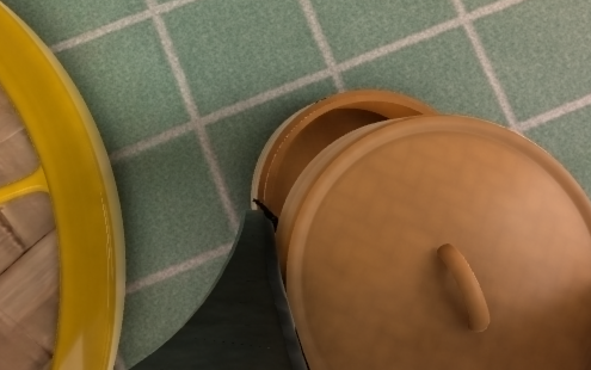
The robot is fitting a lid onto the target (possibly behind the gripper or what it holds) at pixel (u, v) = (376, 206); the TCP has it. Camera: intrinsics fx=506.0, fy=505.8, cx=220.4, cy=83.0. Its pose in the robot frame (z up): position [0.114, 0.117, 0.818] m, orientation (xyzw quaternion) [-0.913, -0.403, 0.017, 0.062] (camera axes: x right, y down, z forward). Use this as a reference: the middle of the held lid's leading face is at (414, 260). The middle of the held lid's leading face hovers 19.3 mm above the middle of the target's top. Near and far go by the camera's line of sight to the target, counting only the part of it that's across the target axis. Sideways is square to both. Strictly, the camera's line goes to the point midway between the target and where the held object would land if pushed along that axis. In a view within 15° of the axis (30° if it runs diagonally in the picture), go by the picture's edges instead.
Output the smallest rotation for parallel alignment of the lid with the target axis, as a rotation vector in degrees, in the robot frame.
[-1, 0, 0]

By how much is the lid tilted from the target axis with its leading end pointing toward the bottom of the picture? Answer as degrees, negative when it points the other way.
-1

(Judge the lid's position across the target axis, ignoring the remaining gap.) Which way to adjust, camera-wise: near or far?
Near.

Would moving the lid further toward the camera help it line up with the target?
Yes

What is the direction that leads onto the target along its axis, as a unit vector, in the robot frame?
[0.00, 0.00, -1.00]

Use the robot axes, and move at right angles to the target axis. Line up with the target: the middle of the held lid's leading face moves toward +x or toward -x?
-x

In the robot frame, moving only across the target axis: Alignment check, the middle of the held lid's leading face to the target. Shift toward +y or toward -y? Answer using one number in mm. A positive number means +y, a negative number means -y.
5.0

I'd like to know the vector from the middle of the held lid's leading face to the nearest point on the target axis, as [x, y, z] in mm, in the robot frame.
[-7.9, 5.0, 0.0]

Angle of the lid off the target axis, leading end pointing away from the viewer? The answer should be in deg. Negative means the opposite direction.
1
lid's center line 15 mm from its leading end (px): (445, 277)
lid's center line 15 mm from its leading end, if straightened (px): (446, 277)
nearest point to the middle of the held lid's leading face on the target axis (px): (405, 216)
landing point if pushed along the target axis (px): (384, 243)
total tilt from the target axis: 1°
